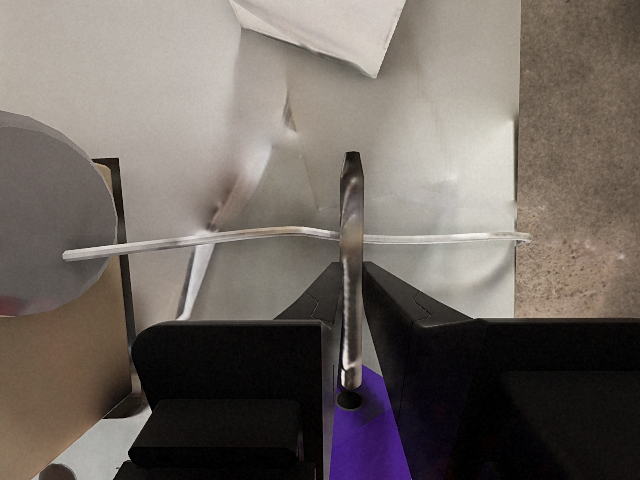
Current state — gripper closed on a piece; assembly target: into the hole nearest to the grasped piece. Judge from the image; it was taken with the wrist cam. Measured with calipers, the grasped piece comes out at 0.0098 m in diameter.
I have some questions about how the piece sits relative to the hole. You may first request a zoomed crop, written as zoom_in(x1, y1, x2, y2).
zoom_in(280, 290, 420, 430)
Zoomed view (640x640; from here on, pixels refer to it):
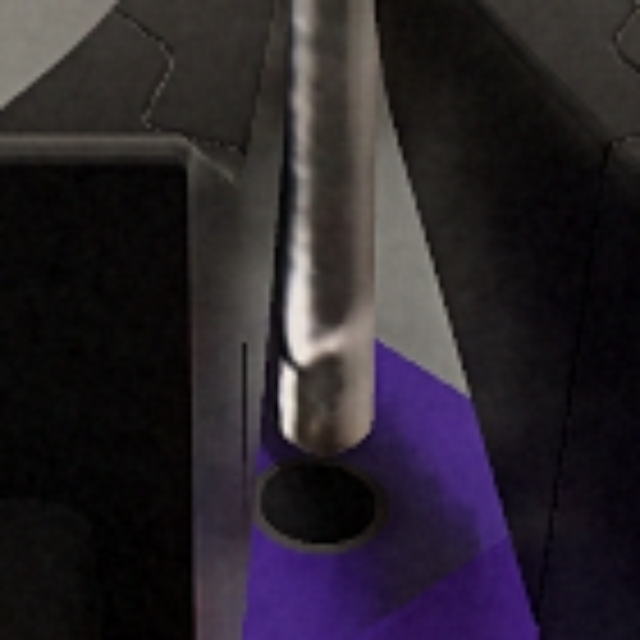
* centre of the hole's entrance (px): [317, 502]
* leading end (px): [320, 434]
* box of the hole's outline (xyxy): [259, 463, 376, 544]
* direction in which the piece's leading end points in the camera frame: [0.01, 0.99, 0.11]
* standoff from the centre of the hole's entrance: 2.4 mm
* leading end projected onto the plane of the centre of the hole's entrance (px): [321, 458]
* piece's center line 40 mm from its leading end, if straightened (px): [314, 35]
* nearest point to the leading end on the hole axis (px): [317, 477]

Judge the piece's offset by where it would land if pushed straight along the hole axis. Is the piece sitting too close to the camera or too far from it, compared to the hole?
Too far

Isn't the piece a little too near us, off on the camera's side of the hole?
No
